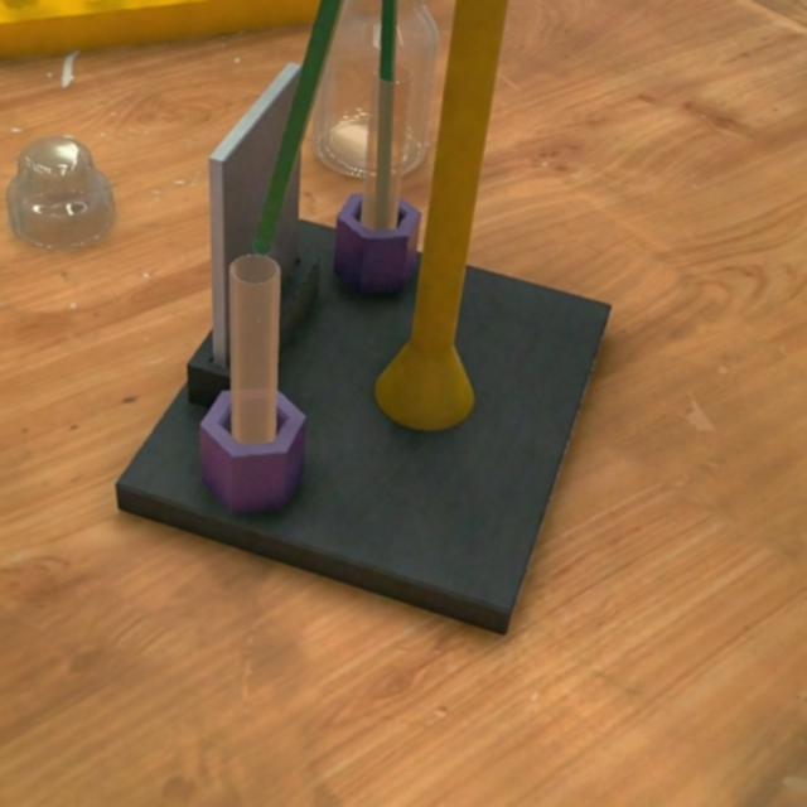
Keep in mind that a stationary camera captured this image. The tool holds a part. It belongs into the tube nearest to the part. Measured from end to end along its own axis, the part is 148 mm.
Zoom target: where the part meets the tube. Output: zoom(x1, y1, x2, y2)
zoom(170, 130, 370, 330)
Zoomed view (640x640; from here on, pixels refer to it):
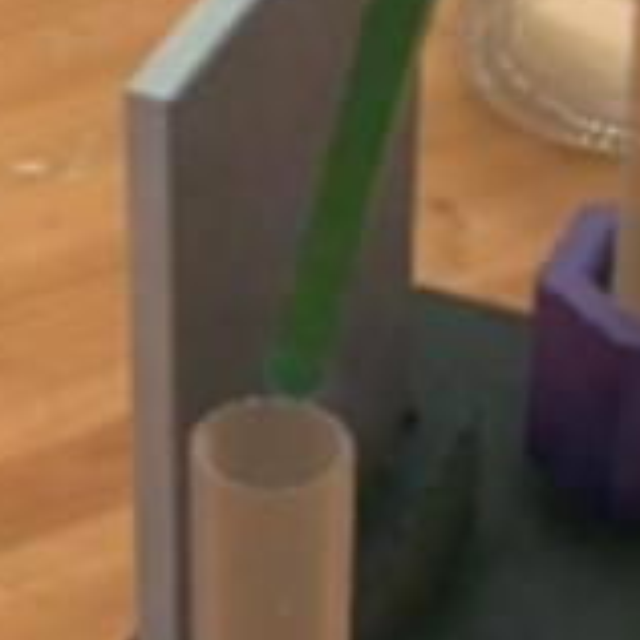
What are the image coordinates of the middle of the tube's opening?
(271, 444)
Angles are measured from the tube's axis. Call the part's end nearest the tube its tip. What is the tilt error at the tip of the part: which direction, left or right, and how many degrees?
Left, 10°
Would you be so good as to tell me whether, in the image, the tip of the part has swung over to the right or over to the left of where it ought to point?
It has swung 10° over to the left.
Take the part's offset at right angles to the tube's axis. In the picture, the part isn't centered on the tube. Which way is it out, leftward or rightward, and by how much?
Rightward, 1.4 mm
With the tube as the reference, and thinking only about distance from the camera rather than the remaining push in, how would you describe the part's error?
Further from the camera than the target
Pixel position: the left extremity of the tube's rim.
(202, 443)
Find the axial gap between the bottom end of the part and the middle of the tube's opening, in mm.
3.7
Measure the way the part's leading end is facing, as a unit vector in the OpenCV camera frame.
[-0.28, 0.57, 0.77]
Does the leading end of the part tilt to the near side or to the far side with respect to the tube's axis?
far side
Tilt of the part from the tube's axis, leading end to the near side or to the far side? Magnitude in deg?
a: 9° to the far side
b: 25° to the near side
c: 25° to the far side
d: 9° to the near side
a
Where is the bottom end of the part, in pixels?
(290, 391)
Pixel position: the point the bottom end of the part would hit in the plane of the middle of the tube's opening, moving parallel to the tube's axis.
(289, 428)
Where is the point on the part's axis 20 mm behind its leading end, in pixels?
(342, 209)
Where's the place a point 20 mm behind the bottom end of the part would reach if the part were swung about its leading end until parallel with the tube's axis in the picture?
(292, 175)
